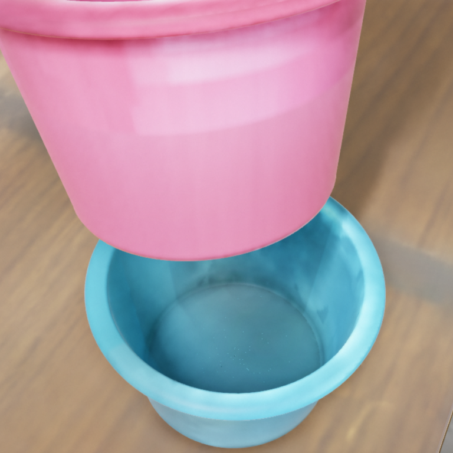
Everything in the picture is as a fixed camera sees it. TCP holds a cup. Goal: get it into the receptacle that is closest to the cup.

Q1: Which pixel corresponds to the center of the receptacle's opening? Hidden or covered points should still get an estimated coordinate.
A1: x=236, y=271
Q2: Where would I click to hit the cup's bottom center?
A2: x=205, y=178
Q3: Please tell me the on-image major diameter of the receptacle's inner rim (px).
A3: 259
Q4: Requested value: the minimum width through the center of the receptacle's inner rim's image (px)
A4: 213
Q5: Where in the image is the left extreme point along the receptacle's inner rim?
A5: x=106, y=272
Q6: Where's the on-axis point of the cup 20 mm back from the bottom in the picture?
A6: x=193, y=87
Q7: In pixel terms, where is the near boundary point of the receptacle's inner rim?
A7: x=239, y=393
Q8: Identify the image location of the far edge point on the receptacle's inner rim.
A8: x=234, y=177
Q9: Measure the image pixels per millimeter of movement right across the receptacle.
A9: 4.0
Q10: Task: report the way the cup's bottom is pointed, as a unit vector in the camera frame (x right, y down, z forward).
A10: [0.06, 0.79, 0.62]
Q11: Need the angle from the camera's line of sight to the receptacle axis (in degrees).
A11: 35
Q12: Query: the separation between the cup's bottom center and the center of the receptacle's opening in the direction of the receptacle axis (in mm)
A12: 37
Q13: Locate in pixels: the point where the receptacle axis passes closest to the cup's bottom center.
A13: x=239, y=167
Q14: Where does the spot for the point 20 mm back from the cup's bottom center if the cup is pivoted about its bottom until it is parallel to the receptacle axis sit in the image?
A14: x=202, y=101
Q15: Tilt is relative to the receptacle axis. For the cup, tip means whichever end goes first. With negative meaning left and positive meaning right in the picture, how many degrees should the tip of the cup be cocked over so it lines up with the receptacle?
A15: -5°
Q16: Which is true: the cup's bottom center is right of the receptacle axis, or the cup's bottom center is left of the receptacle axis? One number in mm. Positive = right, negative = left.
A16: -7
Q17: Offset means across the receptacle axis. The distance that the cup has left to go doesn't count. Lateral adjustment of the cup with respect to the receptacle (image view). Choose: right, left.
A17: Right
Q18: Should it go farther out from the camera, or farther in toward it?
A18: Farther out from the camera, 3 mm.
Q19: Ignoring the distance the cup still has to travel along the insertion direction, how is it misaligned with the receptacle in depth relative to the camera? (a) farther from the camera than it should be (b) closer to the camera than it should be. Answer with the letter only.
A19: b
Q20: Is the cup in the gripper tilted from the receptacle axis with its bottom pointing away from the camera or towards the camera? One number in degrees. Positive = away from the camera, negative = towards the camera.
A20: -13
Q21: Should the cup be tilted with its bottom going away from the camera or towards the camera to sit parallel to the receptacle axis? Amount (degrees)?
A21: 13° away
